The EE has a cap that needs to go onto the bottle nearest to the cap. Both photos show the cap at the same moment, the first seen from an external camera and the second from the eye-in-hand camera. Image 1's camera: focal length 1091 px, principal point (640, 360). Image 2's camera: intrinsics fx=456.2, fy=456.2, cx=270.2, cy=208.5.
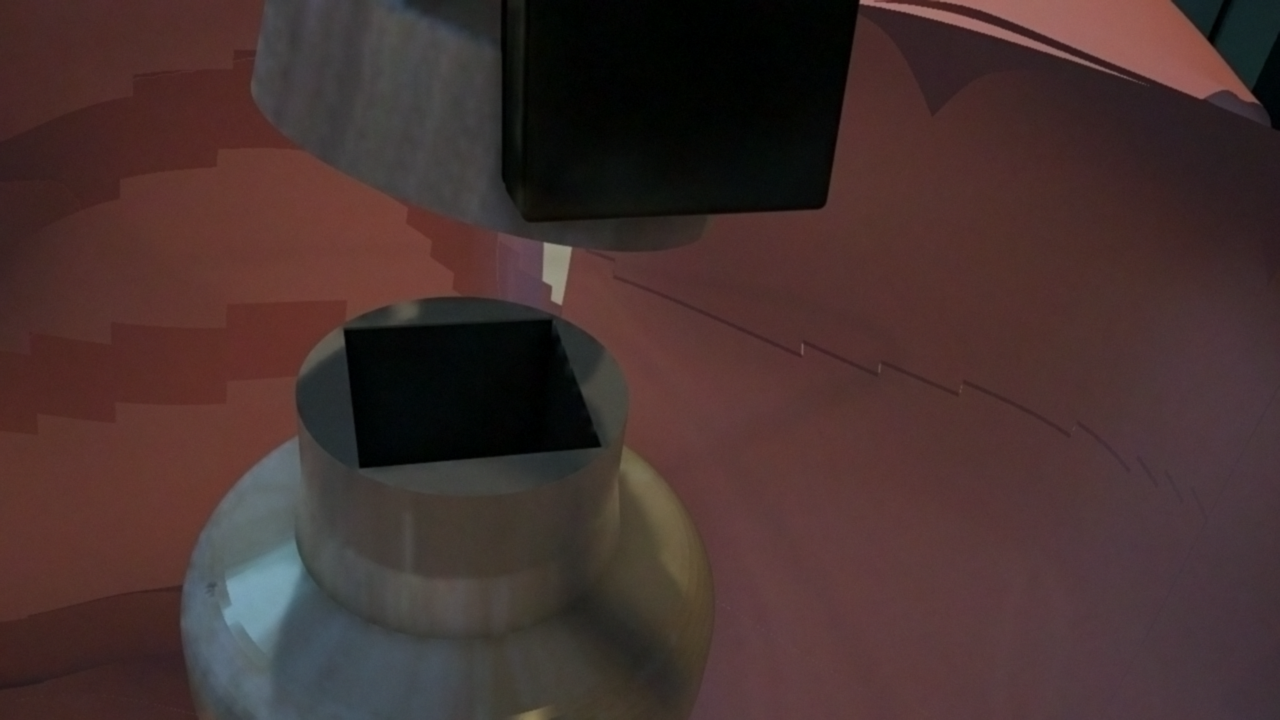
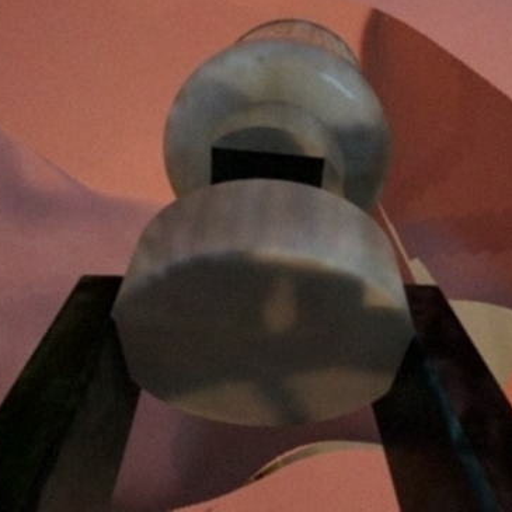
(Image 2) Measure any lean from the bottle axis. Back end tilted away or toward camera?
away
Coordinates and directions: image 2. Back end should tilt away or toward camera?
toward
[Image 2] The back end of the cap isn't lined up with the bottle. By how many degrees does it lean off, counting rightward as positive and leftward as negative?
+4.7°
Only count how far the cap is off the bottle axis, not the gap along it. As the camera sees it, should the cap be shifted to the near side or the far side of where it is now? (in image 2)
the near side
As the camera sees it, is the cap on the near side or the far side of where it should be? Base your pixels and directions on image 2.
the far side
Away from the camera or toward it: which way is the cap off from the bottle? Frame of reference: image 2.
away
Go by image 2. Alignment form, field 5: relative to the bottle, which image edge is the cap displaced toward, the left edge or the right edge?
Right edge
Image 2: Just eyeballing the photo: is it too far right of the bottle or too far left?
It's too far right.
